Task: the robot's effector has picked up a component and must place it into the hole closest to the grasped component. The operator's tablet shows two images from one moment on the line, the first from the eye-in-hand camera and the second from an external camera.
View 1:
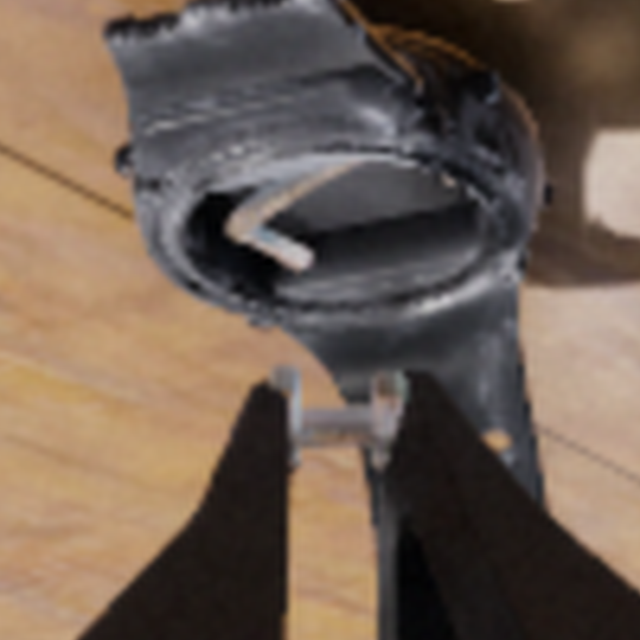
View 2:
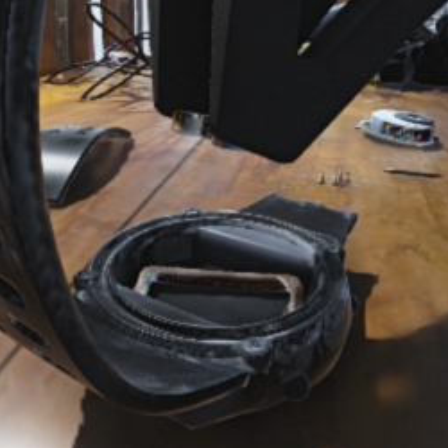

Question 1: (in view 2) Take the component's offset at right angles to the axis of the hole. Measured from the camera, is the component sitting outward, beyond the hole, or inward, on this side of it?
Outward

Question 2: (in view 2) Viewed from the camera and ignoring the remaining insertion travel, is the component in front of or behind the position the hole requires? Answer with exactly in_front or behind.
behind

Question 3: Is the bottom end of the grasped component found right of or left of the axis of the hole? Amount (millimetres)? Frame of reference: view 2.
1 mm right

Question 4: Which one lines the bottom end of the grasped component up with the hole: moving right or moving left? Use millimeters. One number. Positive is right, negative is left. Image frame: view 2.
-1

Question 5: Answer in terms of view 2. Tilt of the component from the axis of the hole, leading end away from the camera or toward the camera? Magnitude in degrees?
10° toward

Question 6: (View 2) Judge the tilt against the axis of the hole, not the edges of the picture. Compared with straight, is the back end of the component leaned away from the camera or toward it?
Away from the camera

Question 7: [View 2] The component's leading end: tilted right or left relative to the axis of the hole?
left

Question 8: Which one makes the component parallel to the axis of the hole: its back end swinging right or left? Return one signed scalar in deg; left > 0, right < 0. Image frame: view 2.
11
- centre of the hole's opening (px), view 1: [338, 240]
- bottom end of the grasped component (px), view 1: [337, 405]
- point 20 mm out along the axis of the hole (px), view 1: [339, 404]
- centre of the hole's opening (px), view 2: [217, 262]
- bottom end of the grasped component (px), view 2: [228, 144]
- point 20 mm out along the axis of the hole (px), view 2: [219, 151]
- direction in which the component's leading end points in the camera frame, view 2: [-0.20, 0.95, 0.25]
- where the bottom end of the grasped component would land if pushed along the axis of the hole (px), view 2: [224, 259]
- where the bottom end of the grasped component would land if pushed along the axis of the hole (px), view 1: [336, 232]
